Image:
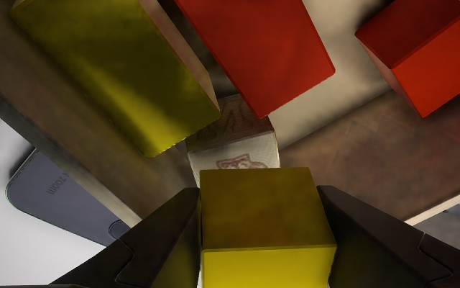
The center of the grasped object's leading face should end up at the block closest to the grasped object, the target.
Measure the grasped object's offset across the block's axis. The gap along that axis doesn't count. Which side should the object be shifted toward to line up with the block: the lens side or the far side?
the far side
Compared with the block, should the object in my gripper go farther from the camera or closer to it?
It should go farther from the camera.
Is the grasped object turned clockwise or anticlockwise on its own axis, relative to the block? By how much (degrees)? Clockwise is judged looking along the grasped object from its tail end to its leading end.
Clockwise, 12°
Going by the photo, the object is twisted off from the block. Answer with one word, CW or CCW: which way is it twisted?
CW
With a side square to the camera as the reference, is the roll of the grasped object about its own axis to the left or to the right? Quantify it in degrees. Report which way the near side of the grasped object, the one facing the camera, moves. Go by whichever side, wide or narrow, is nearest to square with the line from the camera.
Right, 11°
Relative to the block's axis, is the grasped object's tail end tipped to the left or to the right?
Left
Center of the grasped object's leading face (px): (251, 207)
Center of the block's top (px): (238, 174)
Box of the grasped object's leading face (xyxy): [199, 165, 309, 244]
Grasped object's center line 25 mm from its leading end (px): (264, 282)
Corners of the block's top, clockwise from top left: (186, 153), (275, 130), (284, 193), (205, 214)
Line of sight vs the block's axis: 43°
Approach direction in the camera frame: [-0.18, -0.60, 0.78]
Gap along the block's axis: 0.0255 m
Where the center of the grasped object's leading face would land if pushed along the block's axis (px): (234, 152)
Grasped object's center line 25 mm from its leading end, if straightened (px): (275, 283)
